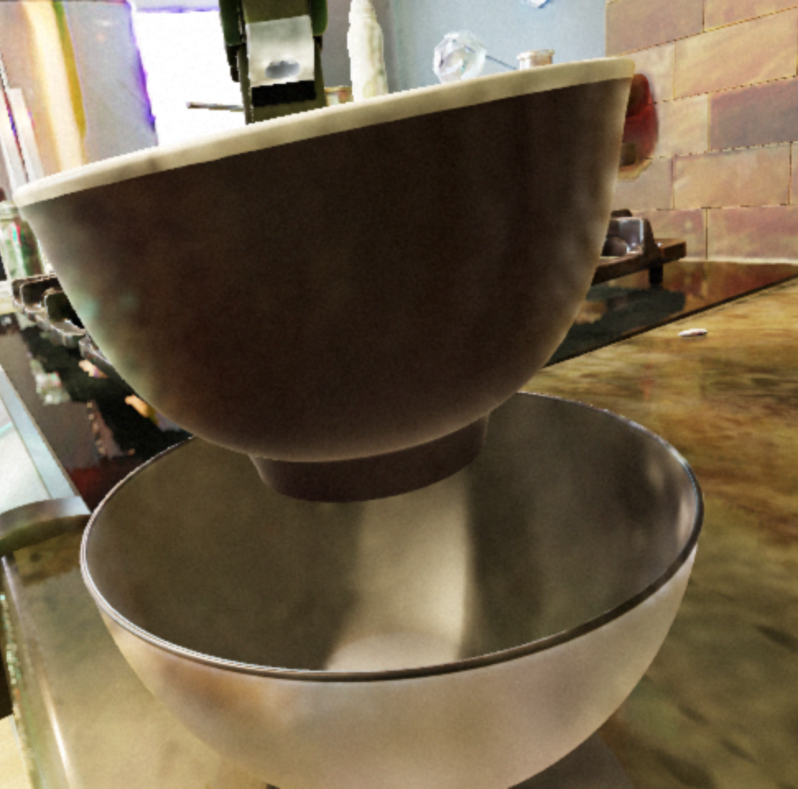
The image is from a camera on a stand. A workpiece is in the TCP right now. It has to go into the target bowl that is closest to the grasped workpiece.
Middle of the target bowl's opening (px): (372, 476)
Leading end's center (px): (369, 446)
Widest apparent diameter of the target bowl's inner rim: 610 px
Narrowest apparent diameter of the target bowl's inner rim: 277 px
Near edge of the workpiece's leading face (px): (376, 500)
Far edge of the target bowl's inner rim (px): (362, 391)
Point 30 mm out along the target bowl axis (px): (355, 340)
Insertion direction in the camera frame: [0.14, 0.94, 0.30]
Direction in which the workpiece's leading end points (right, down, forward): [0.19, 0.93, 0.31]
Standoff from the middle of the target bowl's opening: 2.9 mm
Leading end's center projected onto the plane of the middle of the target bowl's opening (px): (371, 457)
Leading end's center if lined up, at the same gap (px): (370, 463)

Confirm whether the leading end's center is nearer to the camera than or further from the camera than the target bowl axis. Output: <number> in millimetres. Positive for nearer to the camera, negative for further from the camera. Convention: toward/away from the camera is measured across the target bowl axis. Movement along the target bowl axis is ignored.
-9.8

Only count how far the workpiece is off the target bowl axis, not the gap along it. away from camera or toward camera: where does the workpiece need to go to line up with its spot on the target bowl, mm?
toward camera, 9.8 mm

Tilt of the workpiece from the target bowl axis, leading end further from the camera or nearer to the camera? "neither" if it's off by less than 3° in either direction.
neither

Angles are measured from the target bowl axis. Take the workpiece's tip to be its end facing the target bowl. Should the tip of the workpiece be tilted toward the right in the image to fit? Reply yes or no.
no
